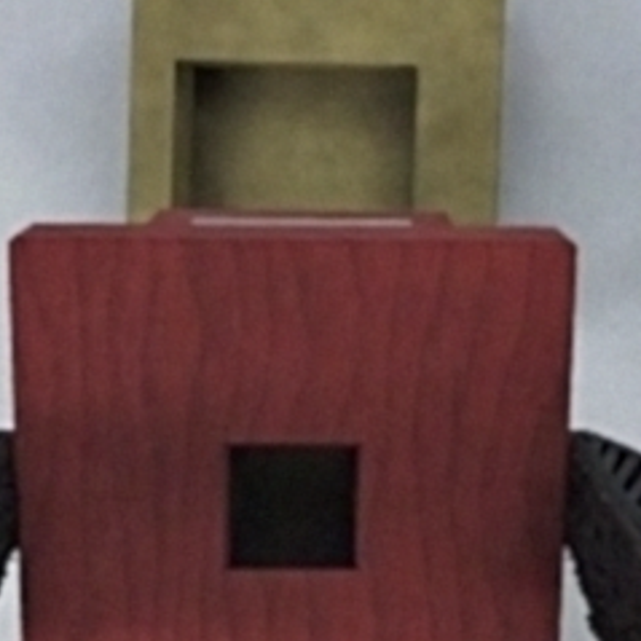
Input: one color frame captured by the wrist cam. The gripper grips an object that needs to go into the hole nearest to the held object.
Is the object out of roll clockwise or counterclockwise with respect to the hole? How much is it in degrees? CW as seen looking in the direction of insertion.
counterclockwise, 1 degree

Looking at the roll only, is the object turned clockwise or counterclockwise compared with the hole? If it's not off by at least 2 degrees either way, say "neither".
neither

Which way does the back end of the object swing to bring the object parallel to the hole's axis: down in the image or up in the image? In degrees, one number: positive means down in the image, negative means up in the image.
-7

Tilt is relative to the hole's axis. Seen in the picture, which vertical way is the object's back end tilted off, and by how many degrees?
Down, 7°

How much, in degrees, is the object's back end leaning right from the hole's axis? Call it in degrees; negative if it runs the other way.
7

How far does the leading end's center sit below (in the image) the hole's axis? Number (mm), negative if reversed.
30.2

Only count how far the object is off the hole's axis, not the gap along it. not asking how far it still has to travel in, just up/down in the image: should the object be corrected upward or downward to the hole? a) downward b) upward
b

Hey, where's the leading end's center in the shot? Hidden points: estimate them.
[301, 350]

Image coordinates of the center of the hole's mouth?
[291, 185]

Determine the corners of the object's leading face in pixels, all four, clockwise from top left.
[156, 208], [447, 211], [440, 486], [160, 485]

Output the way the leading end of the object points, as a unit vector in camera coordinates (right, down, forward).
[-0.02, -0.14, 0.99]

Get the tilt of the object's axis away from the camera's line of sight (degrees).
17 degrees

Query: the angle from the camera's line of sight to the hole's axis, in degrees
9 degrees

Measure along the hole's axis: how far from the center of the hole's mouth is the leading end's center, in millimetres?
Unclear when looking along the axis: probably 26 to 51 mm. A look from the side would settle it.

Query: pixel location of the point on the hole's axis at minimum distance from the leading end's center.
[256, 190]

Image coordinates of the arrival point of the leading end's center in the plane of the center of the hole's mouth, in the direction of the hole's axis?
[328, 318]

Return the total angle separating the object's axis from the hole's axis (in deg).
10 degrees
